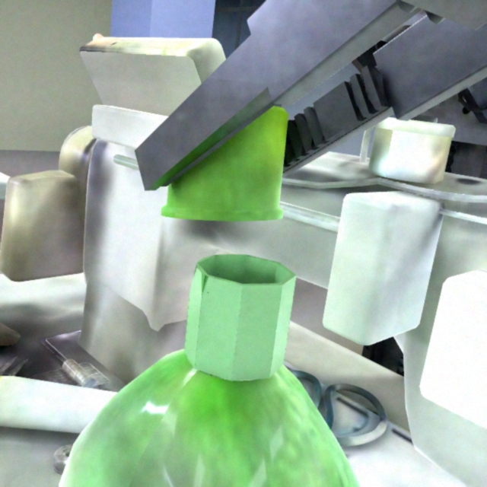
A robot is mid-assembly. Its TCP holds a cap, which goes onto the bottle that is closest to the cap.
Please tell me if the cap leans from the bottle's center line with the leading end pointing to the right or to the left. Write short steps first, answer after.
Leading end at (222, 218)
20 mm back along its center line: (223, 152)
If it were straight, that would be at (229, 153)
The difference has a component of 6.8 px to the left
At about 3.35 px/mm, that's 6.8 / 3.35 = 2.0 mm
Its upper end leans asin(2.0 / 20) = 6° that way, so its leading end points to the right
Answer: right
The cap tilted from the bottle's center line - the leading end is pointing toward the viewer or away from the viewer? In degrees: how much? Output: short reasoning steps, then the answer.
If it were straight, the cap would be seen about 78° from end-on
It's seen about 84° from end-on
Its upper end leans 84 - 78 = 6° away from the viewer, so its leading end points toward the viewer
Answer: 6° toward
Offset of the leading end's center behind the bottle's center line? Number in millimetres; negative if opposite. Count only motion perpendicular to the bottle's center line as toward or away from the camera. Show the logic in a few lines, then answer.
Leading end at (222, 218), bottle at (244, 268)
Gap along the axis ≈ 12.2 mm
Pushed straight on, it lands at (217, 256)
Its miss has a component of 8.1 px away from the viewer
Scale that way ≈ 0.95 px/mm
Offset = 8.1 / 0.95 = 8.5 mm
Answer: 8.5
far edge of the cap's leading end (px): (224, 212)
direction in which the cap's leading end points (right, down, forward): [-0.02, 0.99, 0.15]
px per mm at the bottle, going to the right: 3.4
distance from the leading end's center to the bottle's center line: 12.1 mm
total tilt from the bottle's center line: 8°
